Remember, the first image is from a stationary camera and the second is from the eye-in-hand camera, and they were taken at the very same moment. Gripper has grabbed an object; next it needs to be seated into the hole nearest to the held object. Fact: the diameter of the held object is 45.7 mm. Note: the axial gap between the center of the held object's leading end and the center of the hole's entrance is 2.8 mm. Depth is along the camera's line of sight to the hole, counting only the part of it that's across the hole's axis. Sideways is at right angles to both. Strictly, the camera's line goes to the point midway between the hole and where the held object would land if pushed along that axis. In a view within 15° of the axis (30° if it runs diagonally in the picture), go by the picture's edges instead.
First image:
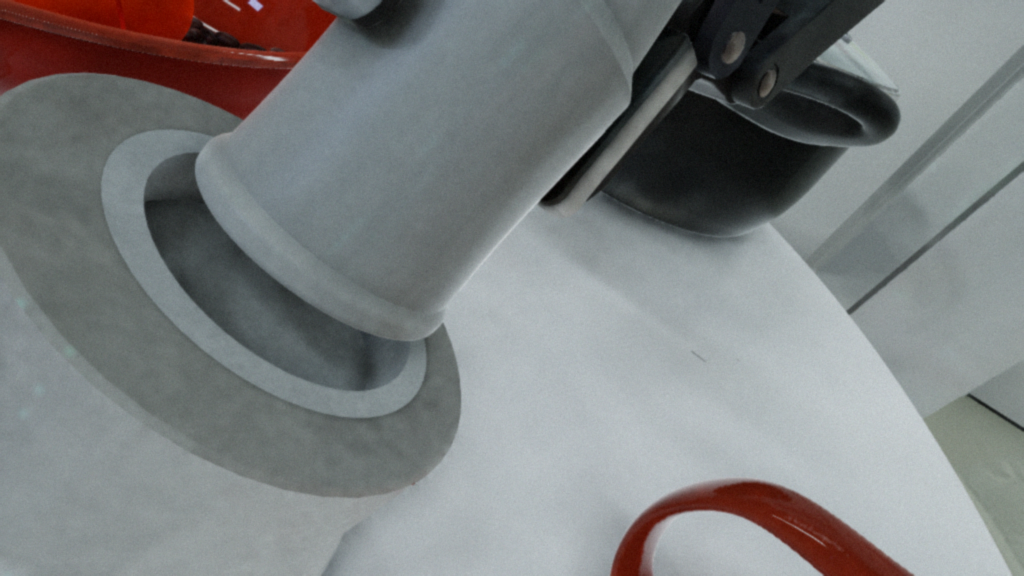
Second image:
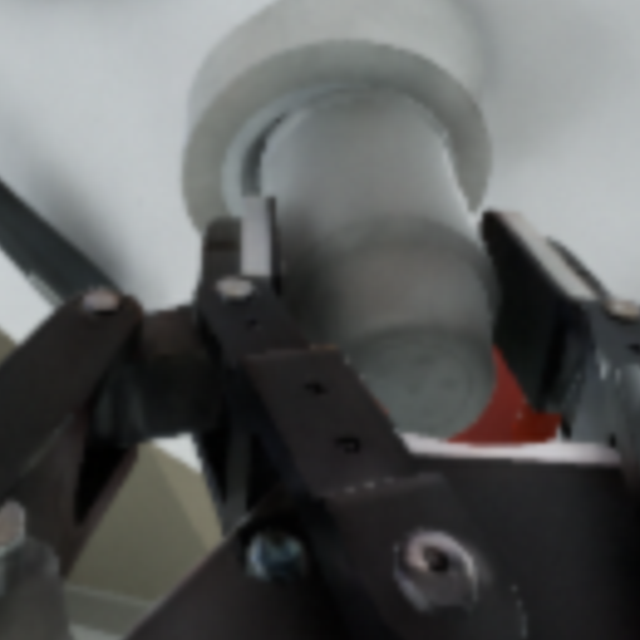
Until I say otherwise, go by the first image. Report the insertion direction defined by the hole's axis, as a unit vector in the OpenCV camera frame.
[-0.77, 0.60, 0.24]
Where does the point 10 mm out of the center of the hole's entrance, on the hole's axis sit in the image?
(347, 228)
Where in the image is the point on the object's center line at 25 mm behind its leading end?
(426, 136)
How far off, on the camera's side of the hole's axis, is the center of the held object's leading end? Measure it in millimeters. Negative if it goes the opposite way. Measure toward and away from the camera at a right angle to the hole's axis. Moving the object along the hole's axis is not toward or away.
-6.3
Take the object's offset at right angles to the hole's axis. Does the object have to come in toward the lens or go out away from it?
in
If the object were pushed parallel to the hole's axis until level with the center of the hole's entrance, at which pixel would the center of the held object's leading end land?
(320, 256)
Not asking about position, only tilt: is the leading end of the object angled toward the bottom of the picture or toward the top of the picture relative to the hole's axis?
down
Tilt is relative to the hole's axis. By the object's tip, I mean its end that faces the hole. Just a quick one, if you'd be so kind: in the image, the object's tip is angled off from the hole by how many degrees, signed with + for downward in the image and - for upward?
+6°
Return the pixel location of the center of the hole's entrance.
(304, 267)
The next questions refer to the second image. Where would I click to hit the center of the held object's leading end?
(355, 171)
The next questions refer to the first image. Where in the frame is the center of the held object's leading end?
(331, 246)
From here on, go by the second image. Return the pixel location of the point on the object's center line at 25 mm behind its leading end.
(369, 229)
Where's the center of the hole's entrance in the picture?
(335, 180)
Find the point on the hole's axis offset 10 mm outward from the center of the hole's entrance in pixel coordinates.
(340, 206)
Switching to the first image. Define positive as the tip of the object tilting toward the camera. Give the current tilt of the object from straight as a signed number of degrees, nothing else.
4
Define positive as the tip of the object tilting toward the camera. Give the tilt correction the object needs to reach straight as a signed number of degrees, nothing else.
-4
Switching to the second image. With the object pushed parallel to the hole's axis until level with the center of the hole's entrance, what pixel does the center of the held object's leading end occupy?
(354, 165)
